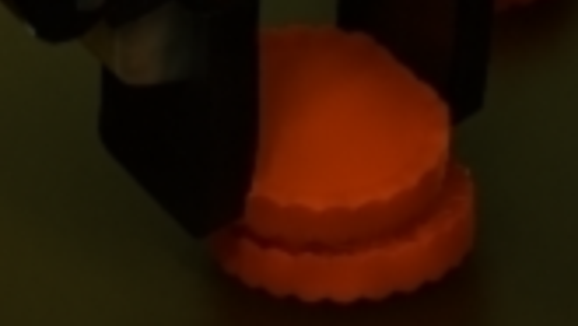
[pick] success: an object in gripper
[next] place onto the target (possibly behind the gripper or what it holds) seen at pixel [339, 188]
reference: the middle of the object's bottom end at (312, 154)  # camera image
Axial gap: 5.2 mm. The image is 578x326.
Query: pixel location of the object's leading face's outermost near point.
(311, 247)
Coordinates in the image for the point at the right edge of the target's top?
(474, 184)
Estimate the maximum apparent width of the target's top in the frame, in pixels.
266 px
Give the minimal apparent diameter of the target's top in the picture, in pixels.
129 px
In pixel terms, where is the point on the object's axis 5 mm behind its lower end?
(314, 123)
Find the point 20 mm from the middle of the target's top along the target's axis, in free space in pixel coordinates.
(335, 40)
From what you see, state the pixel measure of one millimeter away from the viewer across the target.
4.0
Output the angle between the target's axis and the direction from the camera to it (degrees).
61°
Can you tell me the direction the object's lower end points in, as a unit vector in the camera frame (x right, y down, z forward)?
[-0.05, 0.76, 0.65]
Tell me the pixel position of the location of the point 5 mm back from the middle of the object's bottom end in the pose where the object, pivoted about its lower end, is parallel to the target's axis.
(310, 117)
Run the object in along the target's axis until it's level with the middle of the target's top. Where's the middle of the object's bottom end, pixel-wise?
(313, 192)
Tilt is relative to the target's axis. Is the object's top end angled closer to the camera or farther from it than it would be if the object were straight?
It's angled closer to the camera.
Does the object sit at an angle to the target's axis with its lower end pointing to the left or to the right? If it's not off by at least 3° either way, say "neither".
Left
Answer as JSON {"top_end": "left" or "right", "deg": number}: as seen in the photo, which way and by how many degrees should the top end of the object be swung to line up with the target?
{"top_end": "left", "deg": 6}
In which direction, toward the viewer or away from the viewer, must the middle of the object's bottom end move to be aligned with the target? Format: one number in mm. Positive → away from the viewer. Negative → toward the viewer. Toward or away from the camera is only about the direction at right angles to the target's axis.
1
